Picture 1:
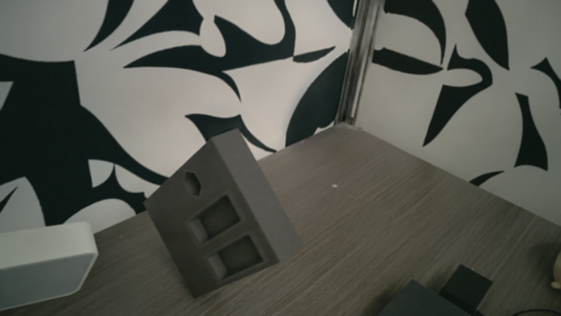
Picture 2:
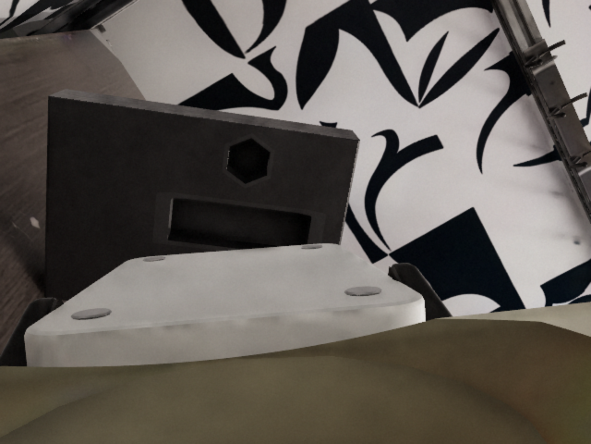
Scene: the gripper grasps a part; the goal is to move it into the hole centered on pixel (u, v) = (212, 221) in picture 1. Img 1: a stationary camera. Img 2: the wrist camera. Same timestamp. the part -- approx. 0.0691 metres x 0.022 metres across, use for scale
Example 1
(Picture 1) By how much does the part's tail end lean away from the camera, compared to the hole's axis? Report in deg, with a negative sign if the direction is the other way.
2
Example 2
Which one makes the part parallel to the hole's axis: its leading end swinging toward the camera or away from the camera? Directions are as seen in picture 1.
Away
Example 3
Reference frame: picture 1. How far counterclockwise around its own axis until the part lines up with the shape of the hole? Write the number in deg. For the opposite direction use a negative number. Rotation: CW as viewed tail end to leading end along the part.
-11
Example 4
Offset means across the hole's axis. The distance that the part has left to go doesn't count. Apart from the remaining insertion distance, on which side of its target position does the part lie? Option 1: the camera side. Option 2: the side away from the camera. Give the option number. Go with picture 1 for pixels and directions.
2
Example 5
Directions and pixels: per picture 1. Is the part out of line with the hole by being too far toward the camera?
No
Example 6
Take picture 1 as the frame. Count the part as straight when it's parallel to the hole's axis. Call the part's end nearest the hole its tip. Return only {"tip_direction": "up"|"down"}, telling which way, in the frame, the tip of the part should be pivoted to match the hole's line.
{"tip_direction": "up"}
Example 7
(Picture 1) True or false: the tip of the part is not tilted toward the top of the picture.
True
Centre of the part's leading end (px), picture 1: (85, 258)
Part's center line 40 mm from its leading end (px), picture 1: (17, 271)
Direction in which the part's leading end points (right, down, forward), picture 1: [0.78, -0.06, 0.62]
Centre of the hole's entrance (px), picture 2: (239, 227)
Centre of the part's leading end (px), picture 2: (236, 281)
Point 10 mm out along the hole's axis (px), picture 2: (239, 234)
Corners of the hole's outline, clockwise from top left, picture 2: (171, 196), (312, 214), (304, 256), (167, 240)
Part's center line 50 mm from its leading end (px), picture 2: (235, 313)
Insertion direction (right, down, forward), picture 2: [-0.06, -0.33, 0.94]
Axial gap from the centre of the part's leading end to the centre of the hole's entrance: 100.0 mm
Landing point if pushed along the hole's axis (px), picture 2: (243, 195)
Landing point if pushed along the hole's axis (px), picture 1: (202, 202)
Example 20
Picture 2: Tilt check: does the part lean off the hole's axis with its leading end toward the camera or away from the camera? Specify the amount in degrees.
Away, 16 deg
